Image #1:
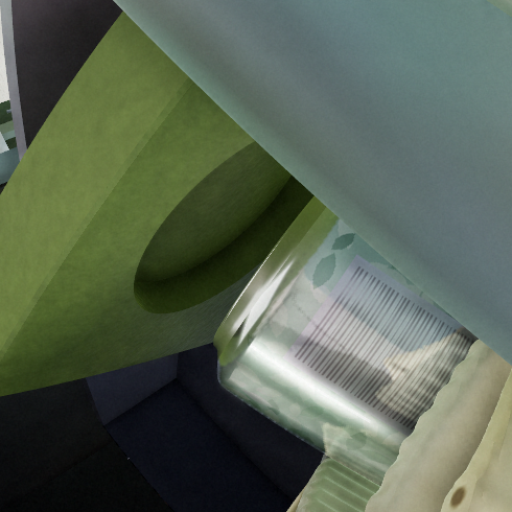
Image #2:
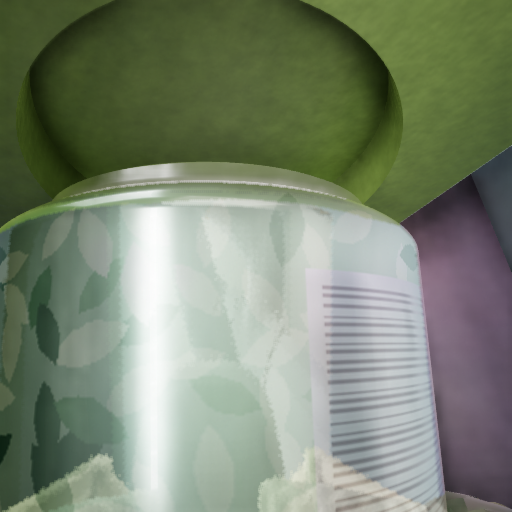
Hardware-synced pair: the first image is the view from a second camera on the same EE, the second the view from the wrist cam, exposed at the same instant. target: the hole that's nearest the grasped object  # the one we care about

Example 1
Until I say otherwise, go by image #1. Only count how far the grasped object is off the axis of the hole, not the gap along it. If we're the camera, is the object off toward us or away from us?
away from us
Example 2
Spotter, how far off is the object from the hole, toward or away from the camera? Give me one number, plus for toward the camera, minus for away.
-1 mm
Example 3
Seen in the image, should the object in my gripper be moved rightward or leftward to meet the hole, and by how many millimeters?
Rightward, 1 mm
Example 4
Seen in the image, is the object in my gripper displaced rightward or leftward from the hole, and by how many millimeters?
Leftward, 1 mm
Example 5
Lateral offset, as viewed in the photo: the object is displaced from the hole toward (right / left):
Left
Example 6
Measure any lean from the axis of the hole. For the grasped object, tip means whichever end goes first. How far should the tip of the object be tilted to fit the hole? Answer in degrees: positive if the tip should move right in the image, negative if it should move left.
+10°
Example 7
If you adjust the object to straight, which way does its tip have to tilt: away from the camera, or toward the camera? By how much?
Away from the camera, 13 degrees
